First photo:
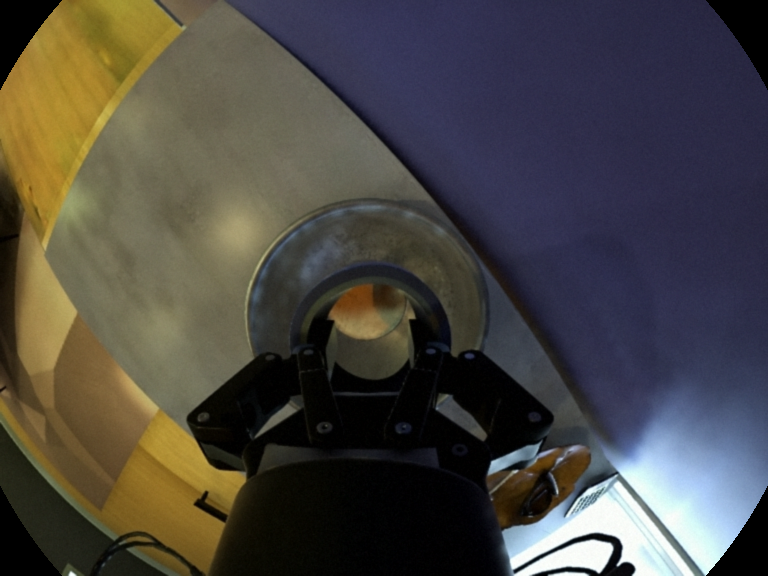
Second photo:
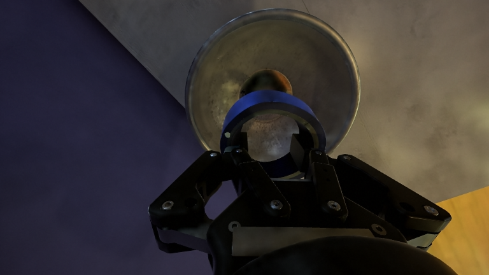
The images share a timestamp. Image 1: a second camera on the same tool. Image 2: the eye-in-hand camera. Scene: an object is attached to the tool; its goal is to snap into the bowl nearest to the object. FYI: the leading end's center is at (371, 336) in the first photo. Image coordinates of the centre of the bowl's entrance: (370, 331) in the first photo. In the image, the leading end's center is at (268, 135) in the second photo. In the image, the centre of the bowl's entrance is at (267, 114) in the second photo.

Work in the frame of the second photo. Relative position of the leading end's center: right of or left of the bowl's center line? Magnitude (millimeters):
2.3 mm left

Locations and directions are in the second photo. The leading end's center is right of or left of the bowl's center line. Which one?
left

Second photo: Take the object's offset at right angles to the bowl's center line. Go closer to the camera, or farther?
Closer.

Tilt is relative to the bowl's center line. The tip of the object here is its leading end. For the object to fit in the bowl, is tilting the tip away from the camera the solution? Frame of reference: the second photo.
Yes

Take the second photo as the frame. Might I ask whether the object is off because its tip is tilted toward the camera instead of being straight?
Yes
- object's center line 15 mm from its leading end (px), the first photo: (372, 344)
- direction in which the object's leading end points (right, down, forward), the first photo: [-0.08, -0.16, 0.98]
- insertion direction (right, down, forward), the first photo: [-0.09, -0.24, 0.97]
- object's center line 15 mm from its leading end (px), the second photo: (269, 144)
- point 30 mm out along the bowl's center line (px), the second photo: (269, 125)
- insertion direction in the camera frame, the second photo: [0.07, -0.49, 0.87]
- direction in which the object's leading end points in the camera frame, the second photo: [0.06, -0.56, 0.83]
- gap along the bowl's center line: 33.6 mm
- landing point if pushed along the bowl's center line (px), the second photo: (267, 122)
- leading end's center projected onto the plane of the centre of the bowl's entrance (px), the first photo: (369, 319)

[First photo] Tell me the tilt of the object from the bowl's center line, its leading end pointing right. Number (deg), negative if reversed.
0

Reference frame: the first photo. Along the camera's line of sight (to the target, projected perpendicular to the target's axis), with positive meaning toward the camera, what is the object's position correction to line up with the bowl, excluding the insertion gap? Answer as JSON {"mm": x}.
{"mm": -10.2}

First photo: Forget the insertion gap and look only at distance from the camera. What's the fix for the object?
Move it away from the camera.
